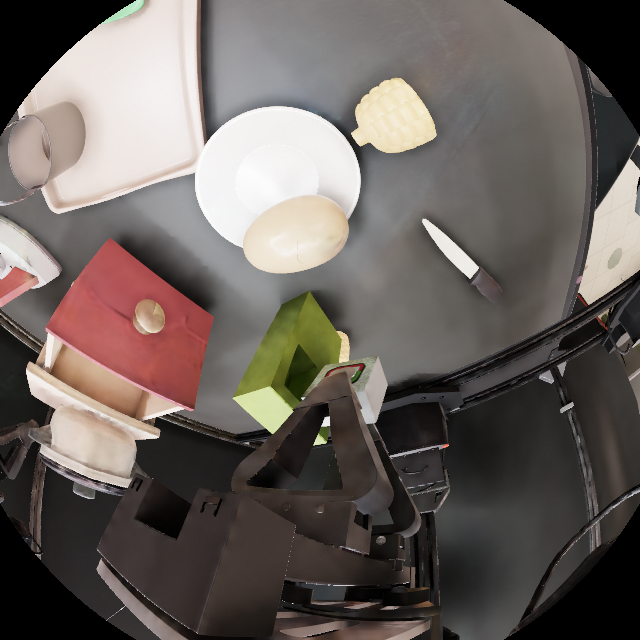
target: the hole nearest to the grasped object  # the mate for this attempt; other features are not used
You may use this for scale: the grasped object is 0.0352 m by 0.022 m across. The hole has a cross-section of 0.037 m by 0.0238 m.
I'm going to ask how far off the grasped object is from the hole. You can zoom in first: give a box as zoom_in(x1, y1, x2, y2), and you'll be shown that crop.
zoom_in(250, 320, 430, 500)
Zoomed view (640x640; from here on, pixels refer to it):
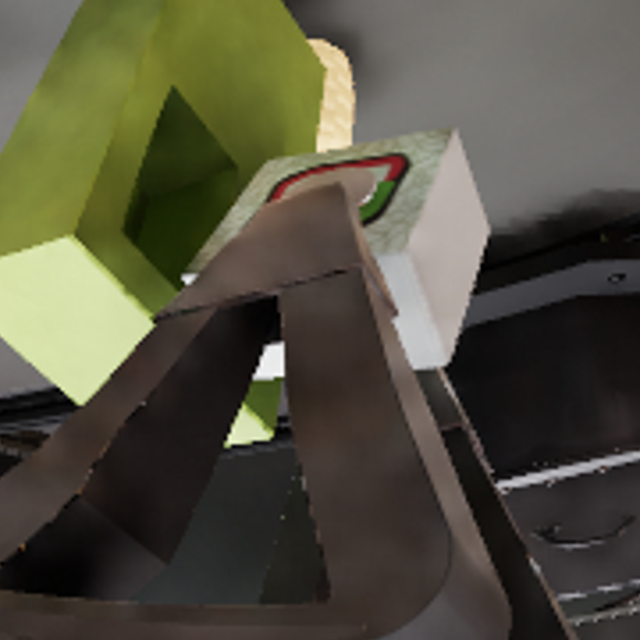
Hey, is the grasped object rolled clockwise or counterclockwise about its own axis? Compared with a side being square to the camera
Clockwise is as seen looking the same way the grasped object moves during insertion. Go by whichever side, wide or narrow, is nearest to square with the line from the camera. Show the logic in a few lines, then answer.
Across its leading end, its midline runs from (225, 214) to (271, 312)
Square to the camera, that would run from (242, 204) to (255, 325)
So it's rolled about 33° counterclockwise
So: counterclockwise
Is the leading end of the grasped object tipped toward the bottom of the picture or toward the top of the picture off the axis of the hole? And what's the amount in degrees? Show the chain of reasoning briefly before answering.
Leading end at (249, 265)
30 mm back along its center line: (416, 245)
If it were straight, that would be at (412, 214)
The difference has a component of 29.6 px toward the bottom of the picture
At about 6.42 px/mm, that's 29.6 / 6.42 = 4.6 mm
Its back end leans asin(4.6 / 30) = 9° that way, so its leading end points toward the top of the picture
So: 9 degrees up
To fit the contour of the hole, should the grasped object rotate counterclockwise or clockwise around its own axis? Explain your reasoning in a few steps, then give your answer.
Across its leading end, its midline runs from (225, 214) to (271, 312)
Matched to the hole, that would run from (219, 225) to (276, 301)
So it's rolled about 15° clockwise
So: counterclockwise
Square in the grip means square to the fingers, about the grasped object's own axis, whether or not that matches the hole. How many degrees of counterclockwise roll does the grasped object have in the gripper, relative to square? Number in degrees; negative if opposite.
-14
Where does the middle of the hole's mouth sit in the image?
(186, 195)
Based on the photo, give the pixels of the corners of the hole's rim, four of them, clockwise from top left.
(170, 81), (240, 169), (205, 320), (118, 229)
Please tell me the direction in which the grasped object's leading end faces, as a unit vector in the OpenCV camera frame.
[-0.85, 0.23, 0.48]
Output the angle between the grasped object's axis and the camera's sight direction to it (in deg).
58
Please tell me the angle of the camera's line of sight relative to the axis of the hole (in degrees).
59
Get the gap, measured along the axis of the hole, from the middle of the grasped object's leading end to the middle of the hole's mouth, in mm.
7.3
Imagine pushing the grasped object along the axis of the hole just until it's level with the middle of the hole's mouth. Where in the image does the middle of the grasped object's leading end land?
(213, 275)
